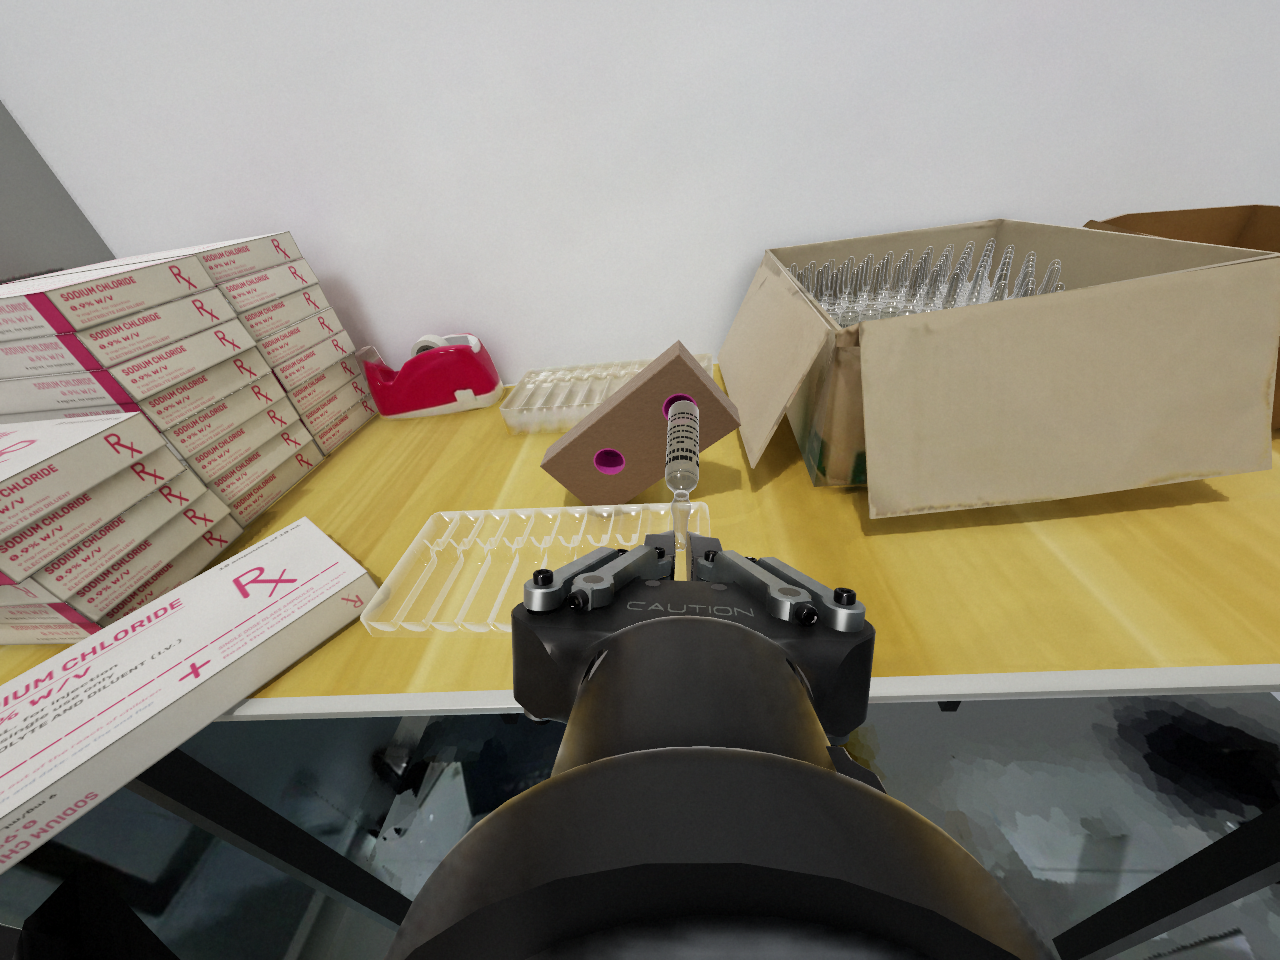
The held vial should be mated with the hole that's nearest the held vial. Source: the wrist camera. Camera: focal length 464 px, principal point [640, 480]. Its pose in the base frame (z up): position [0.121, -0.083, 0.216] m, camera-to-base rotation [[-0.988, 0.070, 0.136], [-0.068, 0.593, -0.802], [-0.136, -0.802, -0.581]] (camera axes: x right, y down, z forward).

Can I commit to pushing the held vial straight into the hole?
Not yet. Tilt the held vial's tail end 17° toward the viewer, pivoting on its leading end. Shift the held vial 2.4 mm to the left and 1.8 mm away from the viewer. Then push it straight in.
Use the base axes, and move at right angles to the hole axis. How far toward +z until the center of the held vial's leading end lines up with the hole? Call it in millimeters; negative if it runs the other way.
-1.6
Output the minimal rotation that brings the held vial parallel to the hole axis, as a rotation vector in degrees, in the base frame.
[16, 0, 3]
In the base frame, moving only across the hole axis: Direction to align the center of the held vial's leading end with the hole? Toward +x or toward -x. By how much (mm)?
2.5 mm +x
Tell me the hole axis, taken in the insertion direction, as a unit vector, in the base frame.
[0.00, -1.00, 0.00]
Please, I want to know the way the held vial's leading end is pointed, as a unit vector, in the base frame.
[-0.05, -0.96, 0.28]
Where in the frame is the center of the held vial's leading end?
[683, 410]
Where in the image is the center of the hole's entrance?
[679, 409]
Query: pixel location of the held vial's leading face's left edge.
[668, 410]
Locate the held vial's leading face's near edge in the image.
[683, 399]
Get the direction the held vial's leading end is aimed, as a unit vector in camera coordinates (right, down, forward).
[0.08, -0.80, 0.60]
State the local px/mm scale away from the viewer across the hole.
1.5
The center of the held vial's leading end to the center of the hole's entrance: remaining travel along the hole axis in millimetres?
4.9 mm
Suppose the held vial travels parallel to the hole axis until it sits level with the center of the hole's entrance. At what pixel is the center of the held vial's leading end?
[683, 406]
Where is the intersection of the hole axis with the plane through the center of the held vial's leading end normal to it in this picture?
[679, 413]
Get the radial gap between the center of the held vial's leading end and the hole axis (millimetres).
2.9
